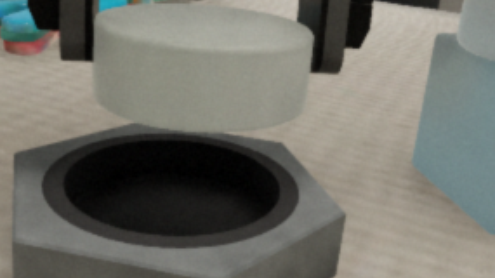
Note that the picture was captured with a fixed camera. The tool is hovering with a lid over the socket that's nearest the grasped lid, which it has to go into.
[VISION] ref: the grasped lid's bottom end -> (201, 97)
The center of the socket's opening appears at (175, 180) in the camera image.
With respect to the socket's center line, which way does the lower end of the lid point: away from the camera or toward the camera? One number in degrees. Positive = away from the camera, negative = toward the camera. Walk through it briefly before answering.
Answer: Lower end at (201, 97)
10 mm back along its center line: (203, 56)
If it were straight, that would be at (204, 56)
The difference has a component of 0.3 px away from the camera
At about 1.12 px/mm, that's 0.3 / 1.12 = 0.3 mm
Its upper end leans asin(0.3 / 10) = 2° that way, so its lower end points toward the camera
Answer: -2
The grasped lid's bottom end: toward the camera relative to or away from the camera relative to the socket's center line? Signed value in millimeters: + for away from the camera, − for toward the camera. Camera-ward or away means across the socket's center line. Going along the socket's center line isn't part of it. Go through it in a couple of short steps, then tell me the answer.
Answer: Lower end at (201, 97), socket at (175, 180)
Gap along the axis ≈ 23.2 mm
Pushed straight in, it lands at (194, 183)
Its miss has a component of 1.9 px toward the camera
Scale that way ≈ 1.77 px/mm
Offset = 1.9 / 1.77 = 1.1 mm
Answer: -1.1
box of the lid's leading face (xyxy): [92, 69, 305, 134]
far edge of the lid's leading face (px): (202, 69)
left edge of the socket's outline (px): (65, 174)
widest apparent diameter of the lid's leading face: 214 px
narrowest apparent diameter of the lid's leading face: 64 px
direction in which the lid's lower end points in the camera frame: [-0.09, 0.95, 0.31]
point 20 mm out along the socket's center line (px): (180, 106)
